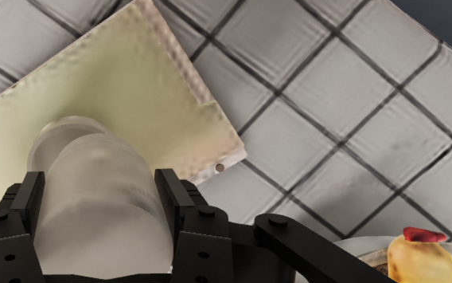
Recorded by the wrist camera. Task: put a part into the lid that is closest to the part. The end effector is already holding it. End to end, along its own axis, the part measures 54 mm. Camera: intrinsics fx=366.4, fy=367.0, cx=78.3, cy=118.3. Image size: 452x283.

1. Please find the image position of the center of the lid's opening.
x=75, y=169

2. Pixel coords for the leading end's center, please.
x=98, y=173

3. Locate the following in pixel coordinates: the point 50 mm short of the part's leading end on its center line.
x=102, y=250

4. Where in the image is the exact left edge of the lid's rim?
x=31, y=169

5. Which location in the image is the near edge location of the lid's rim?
x=74, y=127

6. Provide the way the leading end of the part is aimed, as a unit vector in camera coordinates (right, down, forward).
[0.02, -0.38, 0.92]

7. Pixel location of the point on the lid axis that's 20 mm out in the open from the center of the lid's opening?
x=73, y=189

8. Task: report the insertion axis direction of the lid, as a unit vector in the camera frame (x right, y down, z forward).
[0.02, -0.31, 0.95]

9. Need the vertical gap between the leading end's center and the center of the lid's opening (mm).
6 mm

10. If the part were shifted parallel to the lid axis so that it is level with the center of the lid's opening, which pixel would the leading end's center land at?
x=98, y=168

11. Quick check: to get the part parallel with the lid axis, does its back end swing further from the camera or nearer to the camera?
Nearer

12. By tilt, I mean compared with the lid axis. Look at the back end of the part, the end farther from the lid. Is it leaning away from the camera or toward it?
Away
